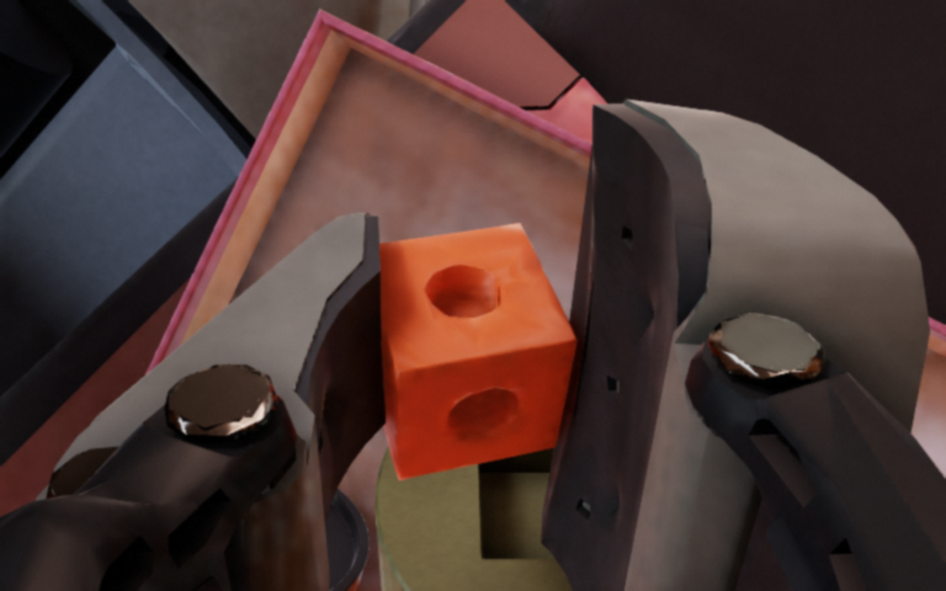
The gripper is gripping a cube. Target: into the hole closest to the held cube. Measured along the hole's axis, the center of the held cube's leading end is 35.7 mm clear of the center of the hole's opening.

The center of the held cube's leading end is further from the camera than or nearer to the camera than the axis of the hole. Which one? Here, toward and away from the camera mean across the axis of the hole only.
Nearer

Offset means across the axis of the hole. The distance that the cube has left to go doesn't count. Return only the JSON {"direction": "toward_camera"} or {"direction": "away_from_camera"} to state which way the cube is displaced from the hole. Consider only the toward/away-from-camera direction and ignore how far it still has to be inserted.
{"direction": "toward_camera"}

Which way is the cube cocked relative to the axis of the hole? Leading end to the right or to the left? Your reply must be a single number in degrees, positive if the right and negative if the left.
-1

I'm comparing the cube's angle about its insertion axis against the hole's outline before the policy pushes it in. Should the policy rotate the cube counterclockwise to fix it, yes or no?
No.

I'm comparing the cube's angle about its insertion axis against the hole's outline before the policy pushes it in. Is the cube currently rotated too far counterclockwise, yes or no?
Yes.

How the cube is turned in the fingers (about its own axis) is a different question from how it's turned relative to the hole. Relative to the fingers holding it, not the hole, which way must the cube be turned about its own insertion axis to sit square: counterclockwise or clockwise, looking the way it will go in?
Clockwise

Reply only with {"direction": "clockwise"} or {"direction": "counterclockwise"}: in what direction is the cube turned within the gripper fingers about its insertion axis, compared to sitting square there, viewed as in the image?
{"direction": "counterclockwise"}

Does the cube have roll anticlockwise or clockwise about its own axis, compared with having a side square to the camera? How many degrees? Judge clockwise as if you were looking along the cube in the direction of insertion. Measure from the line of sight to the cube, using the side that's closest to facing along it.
18° anticlockwise

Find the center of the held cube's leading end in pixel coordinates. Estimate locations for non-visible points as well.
(457, 401)

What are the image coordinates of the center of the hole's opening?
(551, 492)

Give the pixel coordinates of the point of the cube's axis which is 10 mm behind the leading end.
(460, 348)

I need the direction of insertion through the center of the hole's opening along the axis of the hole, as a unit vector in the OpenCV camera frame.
[-0.03, 0.70, 0.71]

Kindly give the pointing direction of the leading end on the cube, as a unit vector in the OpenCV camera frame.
[-0.06, 0.71, 0.70]

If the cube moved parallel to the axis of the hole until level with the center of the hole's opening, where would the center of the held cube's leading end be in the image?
(452, 546)

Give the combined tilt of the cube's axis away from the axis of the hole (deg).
1
